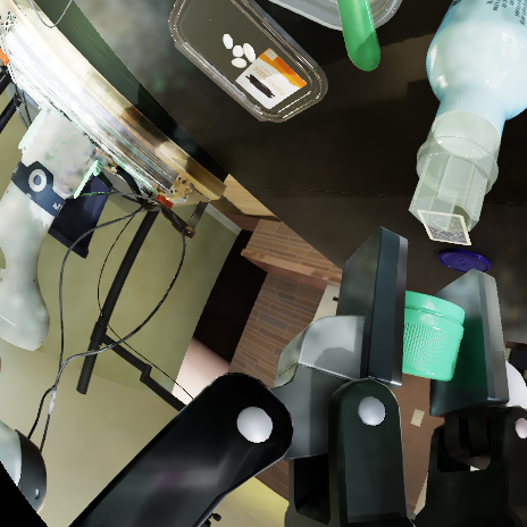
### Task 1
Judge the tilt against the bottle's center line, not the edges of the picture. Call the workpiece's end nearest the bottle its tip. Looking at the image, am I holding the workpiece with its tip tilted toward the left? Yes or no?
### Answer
Yes
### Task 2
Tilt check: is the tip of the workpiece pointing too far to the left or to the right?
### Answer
left
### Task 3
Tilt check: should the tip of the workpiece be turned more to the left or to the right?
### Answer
right
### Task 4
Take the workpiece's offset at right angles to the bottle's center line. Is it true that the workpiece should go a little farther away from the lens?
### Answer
No
